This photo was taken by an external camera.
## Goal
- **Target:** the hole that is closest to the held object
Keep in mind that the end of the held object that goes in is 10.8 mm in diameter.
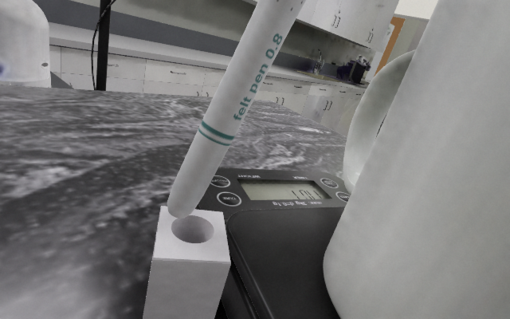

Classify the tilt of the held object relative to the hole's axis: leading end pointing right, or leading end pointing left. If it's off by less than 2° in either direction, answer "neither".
left
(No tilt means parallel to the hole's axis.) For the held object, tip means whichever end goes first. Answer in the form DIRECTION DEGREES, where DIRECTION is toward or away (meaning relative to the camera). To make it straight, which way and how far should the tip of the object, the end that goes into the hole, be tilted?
away 5
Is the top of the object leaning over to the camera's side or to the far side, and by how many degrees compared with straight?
To the far side, 5 degrees.
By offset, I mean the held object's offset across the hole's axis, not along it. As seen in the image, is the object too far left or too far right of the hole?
Too far left
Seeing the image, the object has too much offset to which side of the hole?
The left
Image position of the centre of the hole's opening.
x=193, y=228
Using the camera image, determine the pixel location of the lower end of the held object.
x=176, y=214
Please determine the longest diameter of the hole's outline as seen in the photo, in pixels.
43 px
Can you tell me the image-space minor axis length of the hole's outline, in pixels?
28 px
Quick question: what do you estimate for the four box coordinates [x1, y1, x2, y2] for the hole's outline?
[171, 215, 214, 243]
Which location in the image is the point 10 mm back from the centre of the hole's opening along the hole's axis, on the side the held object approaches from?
x=198, y=204
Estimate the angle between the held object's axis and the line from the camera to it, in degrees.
59°
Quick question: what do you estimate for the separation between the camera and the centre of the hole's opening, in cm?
10.6 cm
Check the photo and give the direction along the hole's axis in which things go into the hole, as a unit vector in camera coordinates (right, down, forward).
[-0.26, 0.88, 0.39]
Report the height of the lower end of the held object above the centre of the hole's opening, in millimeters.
5 mm
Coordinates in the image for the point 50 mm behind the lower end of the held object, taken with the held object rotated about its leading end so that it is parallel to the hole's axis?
x=205, y=61
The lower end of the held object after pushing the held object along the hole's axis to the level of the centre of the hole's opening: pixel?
x=174, y=226
